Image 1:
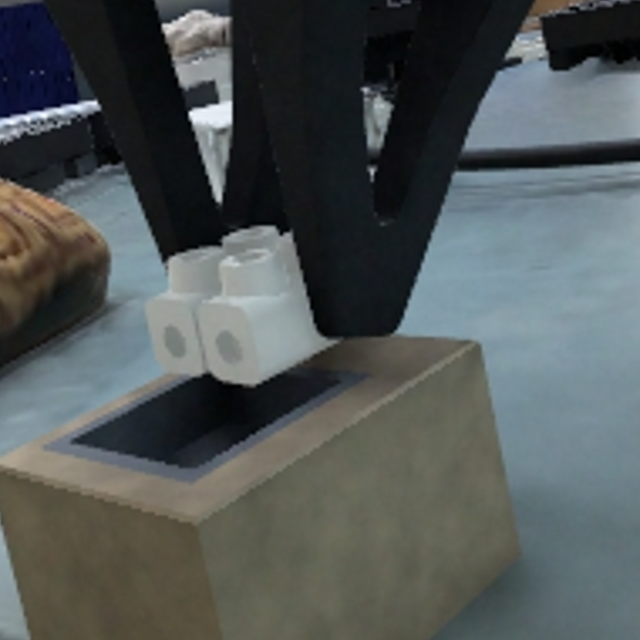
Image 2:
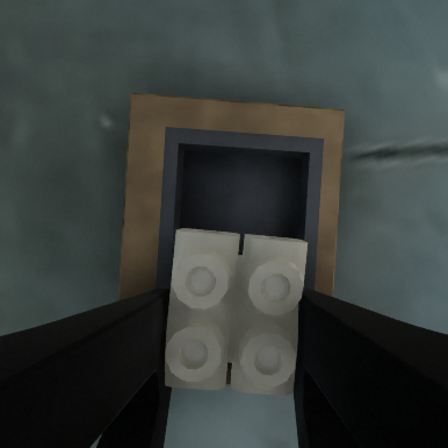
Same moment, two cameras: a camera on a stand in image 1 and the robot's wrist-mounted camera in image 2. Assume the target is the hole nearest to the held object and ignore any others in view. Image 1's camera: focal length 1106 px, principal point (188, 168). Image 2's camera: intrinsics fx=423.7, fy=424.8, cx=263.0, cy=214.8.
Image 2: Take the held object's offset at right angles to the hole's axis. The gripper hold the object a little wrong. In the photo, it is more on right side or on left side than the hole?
Left side
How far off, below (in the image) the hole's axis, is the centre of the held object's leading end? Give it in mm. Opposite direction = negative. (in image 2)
13.8
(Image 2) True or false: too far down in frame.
True
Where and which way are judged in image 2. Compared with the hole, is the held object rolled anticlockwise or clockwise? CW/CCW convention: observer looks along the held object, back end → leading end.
Clockwise
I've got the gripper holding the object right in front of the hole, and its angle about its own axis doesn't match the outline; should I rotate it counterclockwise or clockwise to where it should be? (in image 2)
Rotate it 2° counterclockwise.
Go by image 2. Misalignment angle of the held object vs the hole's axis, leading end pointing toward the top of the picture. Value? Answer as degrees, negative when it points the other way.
0
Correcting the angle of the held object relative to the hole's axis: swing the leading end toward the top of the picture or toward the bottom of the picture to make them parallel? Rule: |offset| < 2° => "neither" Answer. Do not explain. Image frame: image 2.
neither
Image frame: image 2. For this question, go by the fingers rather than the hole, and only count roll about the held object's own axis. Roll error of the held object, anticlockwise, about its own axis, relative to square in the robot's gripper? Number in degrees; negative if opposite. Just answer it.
-5
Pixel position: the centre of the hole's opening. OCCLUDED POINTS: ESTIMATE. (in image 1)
(205, 411)
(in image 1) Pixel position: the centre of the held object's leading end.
(271, 347)
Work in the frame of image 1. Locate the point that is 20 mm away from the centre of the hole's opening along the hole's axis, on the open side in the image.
(171, 262)
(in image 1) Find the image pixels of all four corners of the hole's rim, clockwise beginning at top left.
(67, 442), (214, 366), (344, 380), (194, 469)
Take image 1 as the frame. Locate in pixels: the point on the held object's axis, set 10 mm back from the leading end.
(256, 277)
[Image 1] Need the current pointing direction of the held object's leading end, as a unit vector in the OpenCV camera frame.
[0.21, 0.97, 0.13]
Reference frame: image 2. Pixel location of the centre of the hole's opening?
(240, 221)
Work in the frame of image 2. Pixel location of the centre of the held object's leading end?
(235, 300)
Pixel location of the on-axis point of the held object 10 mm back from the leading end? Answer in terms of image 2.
(235, 313)
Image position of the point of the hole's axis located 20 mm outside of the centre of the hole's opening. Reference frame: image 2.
(241, 224)
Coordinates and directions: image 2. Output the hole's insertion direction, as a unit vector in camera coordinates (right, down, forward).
[-0.06, -0.01, 1.00]
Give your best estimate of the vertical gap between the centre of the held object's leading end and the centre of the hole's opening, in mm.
3.6 mm
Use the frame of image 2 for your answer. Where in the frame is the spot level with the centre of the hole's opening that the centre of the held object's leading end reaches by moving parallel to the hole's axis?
(235, 295)
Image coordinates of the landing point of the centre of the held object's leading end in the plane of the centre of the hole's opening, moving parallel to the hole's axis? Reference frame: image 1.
(276, 372)
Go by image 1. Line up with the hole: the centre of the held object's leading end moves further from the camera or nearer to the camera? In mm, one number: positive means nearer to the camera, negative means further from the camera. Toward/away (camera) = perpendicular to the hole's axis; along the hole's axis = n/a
9.2
